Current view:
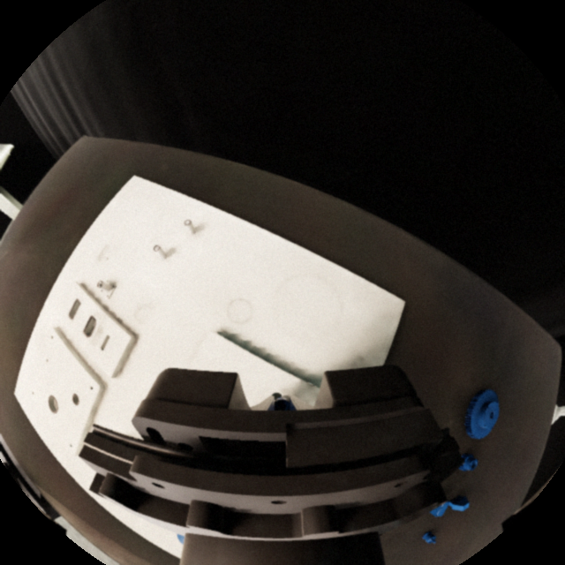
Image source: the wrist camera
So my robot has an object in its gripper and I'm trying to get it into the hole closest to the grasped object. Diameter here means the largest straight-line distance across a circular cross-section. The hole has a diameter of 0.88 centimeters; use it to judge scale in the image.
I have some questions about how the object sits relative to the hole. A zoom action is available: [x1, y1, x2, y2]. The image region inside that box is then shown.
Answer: [220, 340, 320, 440]
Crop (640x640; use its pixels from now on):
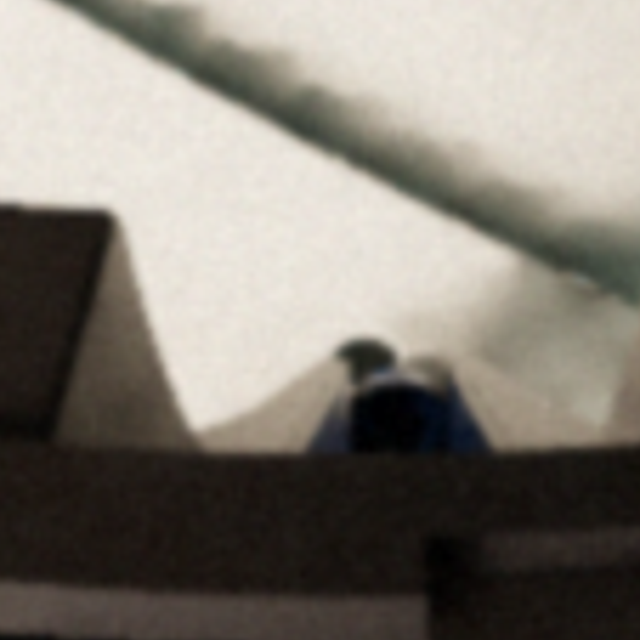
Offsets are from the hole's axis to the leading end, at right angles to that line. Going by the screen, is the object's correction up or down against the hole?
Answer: The correction is up on the screen.
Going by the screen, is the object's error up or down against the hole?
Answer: The error is down on the screen.
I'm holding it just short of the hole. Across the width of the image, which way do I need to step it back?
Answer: To the left.
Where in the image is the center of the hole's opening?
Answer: (365, 372)
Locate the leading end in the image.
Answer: (391, 396)
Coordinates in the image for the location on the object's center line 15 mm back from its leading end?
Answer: (395, 416)
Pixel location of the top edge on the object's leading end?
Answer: (391, 365)
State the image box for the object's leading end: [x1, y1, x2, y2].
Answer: [359, 365, 423, 426]
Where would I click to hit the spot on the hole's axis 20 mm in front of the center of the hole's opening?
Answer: (369, 399)
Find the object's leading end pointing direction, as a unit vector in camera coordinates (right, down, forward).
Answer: [-0.04, 0.35, 0.94]
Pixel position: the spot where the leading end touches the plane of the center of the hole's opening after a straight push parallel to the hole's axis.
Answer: (391, 396)
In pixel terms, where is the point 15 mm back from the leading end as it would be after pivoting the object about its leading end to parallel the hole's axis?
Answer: (396, 418)
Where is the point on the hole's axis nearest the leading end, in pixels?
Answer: (365, 372)
